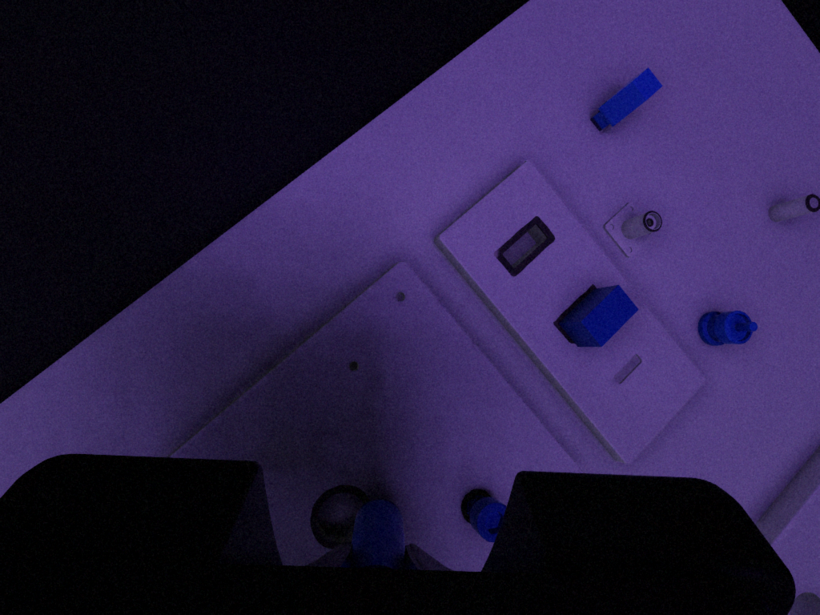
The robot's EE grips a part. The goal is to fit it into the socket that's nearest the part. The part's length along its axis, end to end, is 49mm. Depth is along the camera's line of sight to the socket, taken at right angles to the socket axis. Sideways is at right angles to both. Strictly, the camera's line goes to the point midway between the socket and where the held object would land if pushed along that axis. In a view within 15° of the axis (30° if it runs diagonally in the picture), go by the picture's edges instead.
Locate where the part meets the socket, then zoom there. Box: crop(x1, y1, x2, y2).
crop(250, 395, 470, 615)
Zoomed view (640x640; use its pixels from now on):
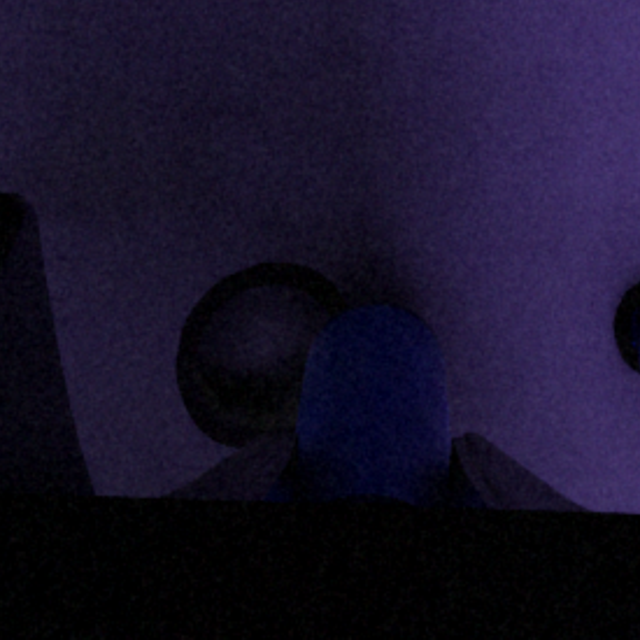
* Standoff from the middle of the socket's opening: 8 mm
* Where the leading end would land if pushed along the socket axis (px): x=365, y=348
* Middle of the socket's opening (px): x=269, y=358
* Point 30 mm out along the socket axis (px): x=295, y=448
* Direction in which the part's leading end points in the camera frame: [-0.04, 0.01, 1.00]
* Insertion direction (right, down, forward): [-0.21, 0.08, 0.97]

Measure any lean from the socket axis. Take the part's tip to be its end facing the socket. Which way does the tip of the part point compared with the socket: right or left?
Right

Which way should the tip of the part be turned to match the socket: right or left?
Left
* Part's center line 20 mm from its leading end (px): x=372, y=442
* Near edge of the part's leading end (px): x=349, y=303
